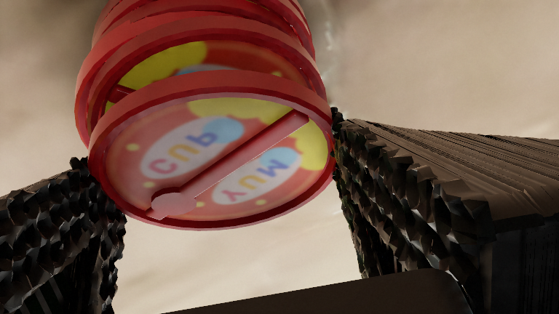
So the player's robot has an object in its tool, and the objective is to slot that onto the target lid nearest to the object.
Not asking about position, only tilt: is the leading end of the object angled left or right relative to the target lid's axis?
right
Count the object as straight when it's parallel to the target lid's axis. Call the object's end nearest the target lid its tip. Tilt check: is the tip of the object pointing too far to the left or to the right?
right
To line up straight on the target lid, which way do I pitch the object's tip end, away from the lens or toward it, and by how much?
Away from the lens, 6°
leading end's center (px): [218, 155]
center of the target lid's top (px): [212, 127]
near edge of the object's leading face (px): [204, 70]
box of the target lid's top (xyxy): [88, 29, 327, 198]
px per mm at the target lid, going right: 4.8
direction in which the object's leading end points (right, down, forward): [-0.13, -0.82, 0.56]
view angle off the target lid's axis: 47°
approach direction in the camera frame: [-0.19, -0.75, 0.63]
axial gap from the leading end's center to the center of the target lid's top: 7.8 mm
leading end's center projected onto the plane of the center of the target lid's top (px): [214, 127]
